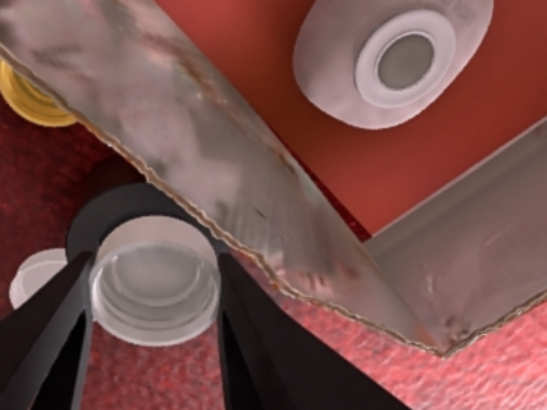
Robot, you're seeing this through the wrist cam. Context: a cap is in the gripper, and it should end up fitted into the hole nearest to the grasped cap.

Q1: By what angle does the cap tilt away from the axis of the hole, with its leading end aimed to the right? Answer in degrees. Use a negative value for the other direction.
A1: 4
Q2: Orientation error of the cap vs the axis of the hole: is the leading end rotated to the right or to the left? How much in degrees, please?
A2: Right, 4 degrees
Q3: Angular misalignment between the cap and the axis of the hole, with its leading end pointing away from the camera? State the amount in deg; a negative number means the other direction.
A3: 5
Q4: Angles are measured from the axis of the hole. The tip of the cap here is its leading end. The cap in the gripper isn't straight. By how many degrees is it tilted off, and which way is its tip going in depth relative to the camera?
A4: 5°, tip away from the camera
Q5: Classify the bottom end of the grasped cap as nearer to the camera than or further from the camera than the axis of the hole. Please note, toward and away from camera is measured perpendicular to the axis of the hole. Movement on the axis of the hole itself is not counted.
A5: Nearer
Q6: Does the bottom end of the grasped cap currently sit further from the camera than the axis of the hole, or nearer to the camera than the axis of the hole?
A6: Nearer
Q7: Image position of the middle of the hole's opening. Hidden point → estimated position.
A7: (149, 251)
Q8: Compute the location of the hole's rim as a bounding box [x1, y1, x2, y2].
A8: [96, 209, 200, 289]
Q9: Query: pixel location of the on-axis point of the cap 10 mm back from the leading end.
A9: (155, 287)
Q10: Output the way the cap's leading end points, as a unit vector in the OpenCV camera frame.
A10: [-0.01, -0.46, 0.89]
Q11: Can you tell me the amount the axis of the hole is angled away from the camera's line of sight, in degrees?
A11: 40 degrees
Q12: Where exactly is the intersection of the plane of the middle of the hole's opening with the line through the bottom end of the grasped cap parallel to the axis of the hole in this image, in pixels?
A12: (152, 201)
